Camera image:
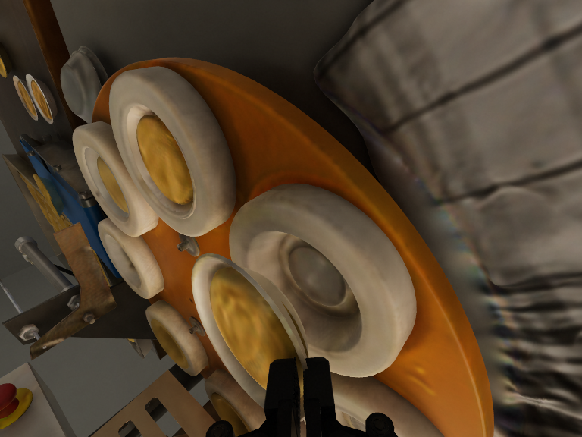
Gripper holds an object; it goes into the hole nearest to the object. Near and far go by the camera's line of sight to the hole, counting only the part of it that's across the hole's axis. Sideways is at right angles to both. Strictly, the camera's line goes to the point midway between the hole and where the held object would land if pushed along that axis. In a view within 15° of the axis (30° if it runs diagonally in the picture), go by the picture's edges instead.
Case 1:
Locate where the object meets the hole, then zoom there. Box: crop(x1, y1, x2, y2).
crop(140, 100, 420, 380)
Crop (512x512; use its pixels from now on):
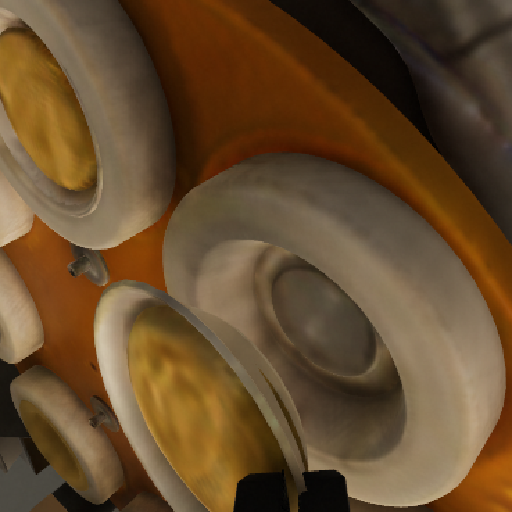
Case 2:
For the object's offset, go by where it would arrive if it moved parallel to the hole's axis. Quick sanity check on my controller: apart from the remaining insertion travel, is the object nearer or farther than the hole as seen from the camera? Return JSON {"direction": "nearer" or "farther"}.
{"direction": "nearer"}
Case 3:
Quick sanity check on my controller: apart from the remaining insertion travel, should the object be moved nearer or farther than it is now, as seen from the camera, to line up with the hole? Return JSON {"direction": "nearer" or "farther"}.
{"direction": "farther"}
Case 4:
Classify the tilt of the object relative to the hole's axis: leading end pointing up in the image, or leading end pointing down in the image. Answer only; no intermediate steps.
down
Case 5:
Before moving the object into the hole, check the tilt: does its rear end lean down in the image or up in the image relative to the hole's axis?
up
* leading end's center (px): [234, 399]
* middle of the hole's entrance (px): [290, 355]
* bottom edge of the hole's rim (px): [380, 458]
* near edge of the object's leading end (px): [274, 362]
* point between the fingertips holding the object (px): [295, 471]
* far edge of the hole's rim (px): [246, 395]
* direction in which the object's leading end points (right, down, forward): [0.69, -0.35, 0.63]
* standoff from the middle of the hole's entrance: 2.39 cm
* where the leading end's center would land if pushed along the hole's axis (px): [296, 342]
